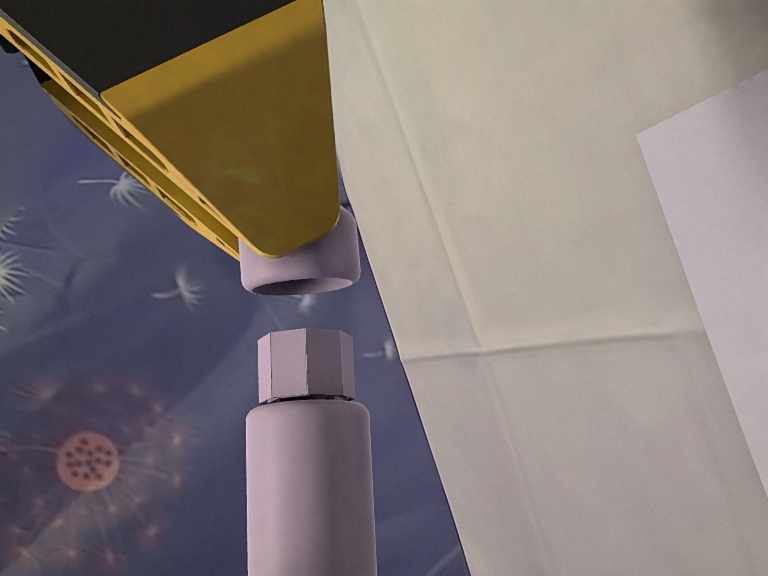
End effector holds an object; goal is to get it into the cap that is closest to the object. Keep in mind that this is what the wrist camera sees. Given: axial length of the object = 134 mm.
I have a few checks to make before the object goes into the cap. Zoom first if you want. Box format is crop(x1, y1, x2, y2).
crop(130, 106, 600, 576)
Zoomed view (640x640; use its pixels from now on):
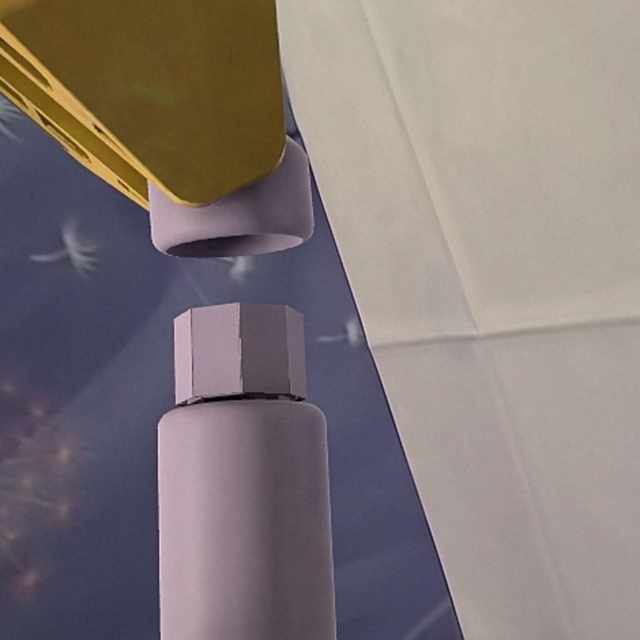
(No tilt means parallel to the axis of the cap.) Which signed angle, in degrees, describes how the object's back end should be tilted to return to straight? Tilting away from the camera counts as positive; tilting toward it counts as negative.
+7°
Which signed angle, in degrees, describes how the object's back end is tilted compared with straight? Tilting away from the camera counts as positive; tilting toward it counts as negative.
-7°
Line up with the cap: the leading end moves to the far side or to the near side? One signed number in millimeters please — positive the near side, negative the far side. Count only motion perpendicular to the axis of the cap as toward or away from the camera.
-0.6
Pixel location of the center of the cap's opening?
[234, 246]
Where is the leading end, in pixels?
[238, 316]
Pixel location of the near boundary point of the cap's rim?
[233, 235]
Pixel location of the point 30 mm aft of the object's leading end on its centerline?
[246, 550]
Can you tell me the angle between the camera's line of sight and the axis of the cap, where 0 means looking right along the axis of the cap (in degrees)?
81°
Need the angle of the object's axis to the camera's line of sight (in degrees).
78°
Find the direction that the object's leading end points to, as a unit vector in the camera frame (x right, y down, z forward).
[-0.05, -0.96, 0.26]
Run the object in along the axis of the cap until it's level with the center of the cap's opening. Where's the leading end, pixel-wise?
[232, 245]
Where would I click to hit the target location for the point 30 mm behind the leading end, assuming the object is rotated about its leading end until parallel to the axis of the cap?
[258, 549]
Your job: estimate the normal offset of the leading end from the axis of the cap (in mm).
0.6 mm
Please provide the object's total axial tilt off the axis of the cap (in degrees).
7°
